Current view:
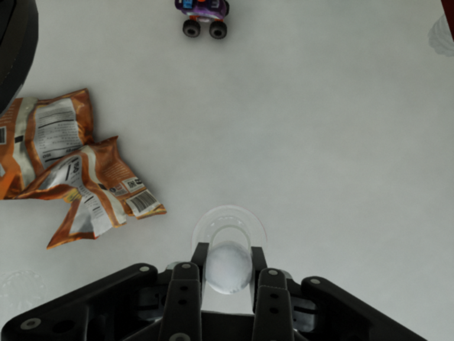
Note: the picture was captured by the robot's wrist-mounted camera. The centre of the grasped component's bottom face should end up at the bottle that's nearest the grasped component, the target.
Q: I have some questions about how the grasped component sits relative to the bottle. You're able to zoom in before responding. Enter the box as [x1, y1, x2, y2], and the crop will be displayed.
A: [160, 190, 290, 320]
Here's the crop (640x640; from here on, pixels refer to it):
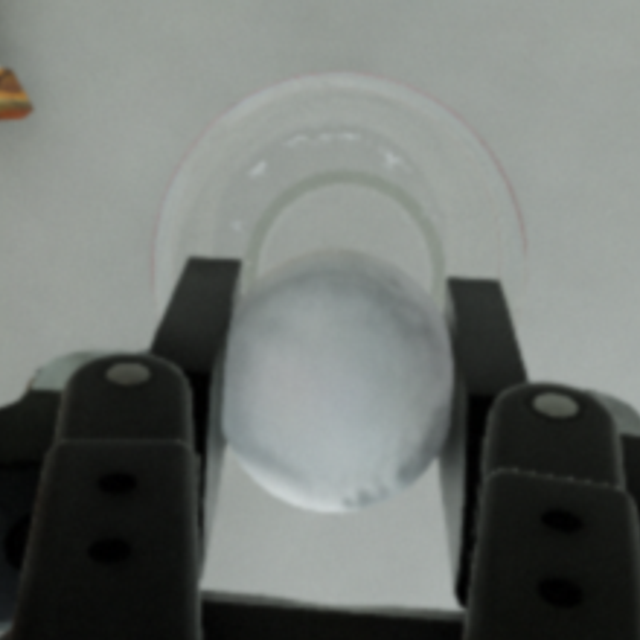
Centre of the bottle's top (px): (344, 275)
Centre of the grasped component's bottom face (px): (336, 363)
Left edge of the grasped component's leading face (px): (220, 362)
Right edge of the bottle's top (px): (431, 275)
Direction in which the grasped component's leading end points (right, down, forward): [0.03, 0.01, 1.00]
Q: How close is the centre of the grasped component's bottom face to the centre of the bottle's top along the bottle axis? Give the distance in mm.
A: Unclear when looking along the axis: roughly 0 to 15 mm. A look from the side would help.
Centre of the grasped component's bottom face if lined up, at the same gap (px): (344, 278)
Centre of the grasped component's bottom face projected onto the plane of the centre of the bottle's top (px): (337, 356)
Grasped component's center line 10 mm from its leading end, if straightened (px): (336, 371)
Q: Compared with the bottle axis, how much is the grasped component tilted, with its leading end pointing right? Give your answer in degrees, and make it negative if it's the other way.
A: 1
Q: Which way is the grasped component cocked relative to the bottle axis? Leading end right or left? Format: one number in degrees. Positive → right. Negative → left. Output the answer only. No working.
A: 1
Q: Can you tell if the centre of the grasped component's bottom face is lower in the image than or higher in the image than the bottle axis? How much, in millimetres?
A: Lower, 10.0 mm
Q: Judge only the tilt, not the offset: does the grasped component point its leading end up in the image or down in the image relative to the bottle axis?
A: Up
